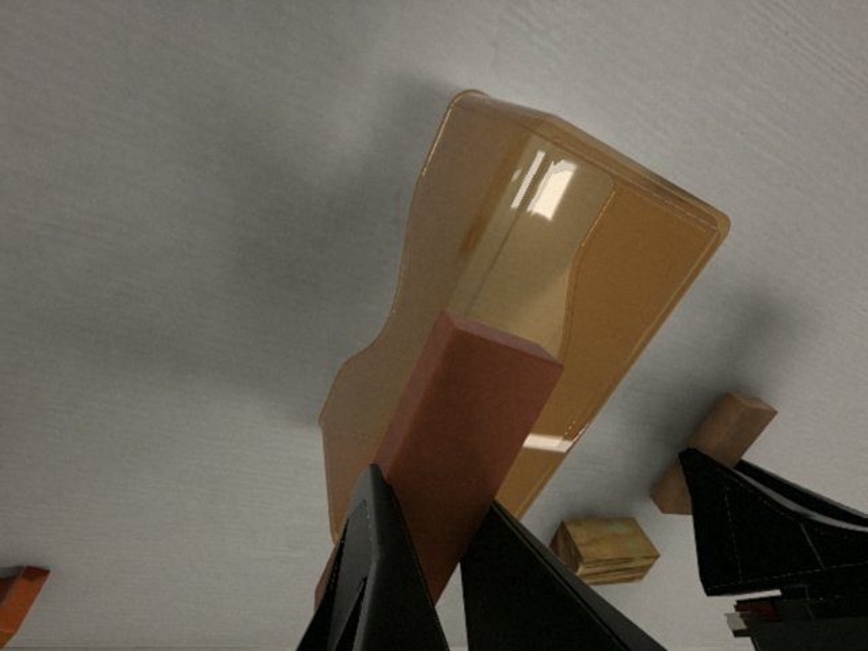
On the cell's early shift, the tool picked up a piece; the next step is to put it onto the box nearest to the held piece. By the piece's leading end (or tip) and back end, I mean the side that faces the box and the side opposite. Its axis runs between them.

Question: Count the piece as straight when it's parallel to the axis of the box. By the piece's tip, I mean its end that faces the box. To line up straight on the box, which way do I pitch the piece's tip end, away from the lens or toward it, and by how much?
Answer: Toward the lens, 8°
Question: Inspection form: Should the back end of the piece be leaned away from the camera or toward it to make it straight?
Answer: The back end should be leaned 8° away from the camera.
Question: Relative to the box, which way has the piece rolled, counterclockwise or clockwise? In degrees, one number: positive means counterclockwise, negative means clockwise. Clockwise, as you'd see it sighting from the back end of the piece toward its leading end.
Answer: -1
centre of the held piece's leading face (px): (420, 473)
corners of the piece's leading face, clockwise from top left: (439, 306), (539, 343), (406, 599), (313, 590)
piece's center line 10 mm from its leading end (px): (428, 499)
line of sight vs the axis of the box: 46°
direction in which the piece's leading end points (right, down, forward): [-0.22, -0.35, 0.91]
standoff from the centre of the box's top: 14 mm
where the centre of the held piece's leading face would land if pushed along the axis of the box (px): (412, 437)
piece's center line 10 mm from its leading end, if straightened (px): (427, 503)
